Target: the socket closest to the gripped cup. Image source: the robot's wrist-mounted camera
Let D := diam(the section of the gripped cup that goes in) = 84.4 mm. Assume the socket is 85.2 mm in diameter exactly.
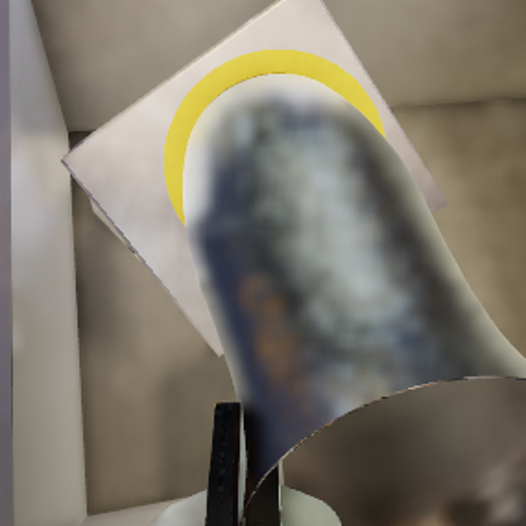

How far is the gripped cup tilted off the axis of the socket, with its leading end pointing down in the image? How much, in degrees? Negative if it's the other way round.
-17
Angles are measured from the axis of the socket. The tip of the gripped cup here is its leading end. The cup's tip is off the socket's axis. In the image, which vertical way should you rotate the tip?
Down
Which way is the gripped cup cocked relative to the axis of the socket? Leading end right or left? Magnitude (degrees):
5 deg left
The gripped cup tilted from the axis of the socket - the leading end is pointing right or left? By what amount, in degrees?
5 deg left
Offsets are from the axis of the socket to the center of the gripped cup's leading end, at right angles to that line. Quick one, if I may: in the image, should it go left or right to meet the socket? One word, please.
right
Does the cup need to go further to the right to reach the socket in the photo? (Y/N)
Y
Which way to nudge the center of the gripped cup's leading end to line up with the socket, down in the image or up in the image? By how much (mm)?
6.6 mm down
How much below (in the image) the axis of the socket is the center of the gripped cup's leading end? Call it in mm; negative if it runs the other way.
-6.6
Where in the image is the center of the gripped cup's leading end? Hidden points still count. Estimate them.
x=273, y=156
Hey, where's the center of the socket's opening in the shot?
x=276, y=164
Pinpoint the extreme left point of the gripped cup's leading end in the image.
x=185, y=161
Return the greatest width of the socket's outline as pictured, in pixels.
181
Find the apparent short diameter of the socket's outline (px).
173
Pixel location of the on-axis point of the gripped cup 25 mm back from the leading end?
x=285, y=185
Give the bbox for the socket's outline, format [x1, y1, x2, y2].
[187, 73, 365, 248]
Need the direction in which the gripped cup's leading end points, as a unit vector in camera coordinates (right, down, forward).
[-0.15, -0.51, 0.85]
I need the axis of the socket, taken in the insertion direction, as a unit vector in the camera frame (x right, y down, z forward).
[-0.08, -0.24, 0.97]
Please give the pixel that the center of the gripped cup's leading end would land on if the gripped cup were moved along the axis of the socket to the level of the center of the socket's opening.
x=269, y=150
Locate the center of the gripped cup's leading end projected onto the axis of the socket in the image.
x=280, y=170
